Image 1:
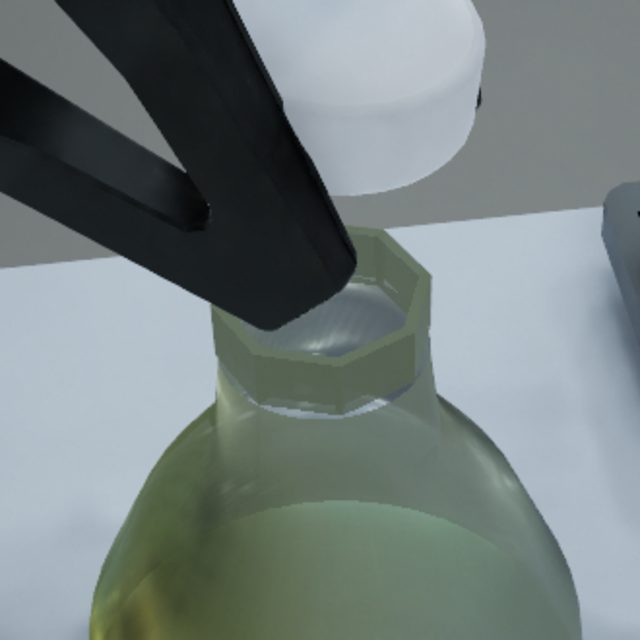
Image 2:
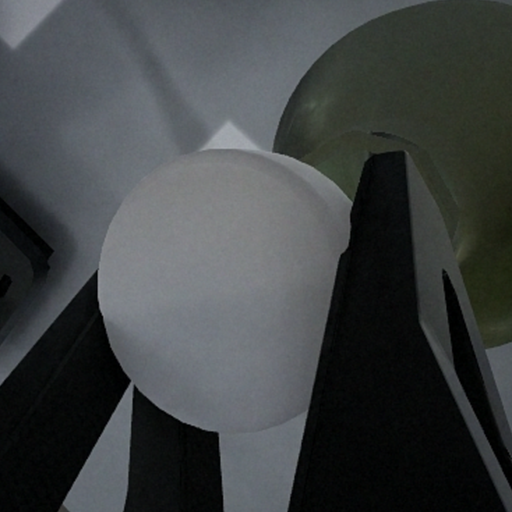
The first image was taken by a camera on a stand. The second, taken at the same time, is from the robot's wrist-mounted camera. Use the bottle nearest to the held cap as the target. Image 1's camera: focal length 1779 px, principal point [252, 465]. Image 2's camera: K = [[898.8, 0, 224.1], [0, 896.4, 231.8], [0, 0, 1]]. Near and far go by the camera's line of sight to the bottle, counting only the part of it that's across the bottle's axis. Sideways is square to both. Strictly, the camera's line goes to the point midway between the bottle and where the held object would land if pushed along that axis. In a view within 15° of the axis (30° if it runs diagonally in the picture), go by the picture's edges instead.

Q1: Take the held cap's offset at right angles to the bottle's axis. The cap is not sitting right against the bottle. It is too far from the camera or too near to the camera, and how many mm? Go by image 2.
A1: Too far from the camera, by 8 mm.

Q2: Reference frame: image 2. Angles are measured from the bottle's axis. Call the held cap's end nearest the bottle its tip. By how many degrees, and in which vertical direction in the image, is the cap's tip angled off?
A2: 5.9° down
